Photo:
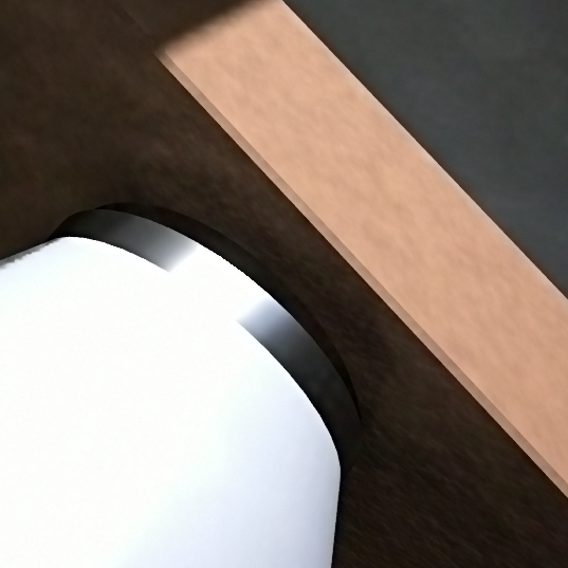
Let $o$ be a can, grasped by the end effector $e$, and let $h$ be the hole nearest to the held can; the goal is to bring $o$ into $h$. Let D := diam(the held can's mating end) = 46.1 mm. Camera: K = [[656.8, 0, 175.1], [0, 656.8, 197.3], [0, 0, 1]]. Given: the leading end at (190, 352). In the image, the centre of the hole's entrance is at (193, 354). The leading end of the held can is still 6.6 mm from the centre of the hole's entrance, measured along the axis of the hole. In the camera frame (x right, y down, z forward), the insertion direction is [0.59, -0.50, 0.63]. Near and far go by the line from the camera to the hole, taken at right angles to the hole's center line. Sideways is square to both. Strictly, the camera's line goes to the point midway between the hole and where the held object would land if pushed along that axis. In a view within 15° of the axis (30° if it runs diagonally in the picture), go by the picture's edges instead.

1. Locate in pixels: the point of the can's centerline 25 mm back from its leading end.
(40, 544)
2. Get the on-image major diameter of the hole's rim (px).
367 px
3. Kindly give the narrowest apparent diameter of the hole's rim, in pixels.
190 px
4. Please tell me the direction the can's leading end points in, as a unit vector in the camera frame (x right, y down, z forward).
[0.58, -0.61, 0.54]
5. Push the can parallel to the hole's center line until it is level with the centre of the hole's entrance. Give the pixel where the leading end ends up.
(221, 316)
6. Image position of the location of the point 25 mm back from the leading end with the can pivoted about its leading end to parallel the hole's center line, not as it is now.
(32, 528)
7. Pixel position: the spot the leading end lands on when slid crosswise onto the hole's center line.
(163, 388)
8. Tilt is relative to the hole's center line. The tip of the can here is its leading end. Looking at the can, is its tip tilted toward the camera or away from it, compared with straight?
toward
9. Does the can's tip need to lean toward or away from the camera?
It needs to lean away from the camera.
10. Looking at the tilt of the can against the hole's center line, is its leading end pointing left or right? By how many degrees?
left, 4 deg
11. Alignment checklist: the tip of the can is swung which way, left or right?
left
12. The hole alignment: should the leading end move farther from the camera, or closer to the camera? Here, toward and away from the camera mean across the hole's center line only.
farther
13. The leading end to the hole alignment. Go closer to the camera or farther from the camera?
farther
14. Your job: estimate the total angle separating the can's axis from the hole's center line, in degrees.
8 deg
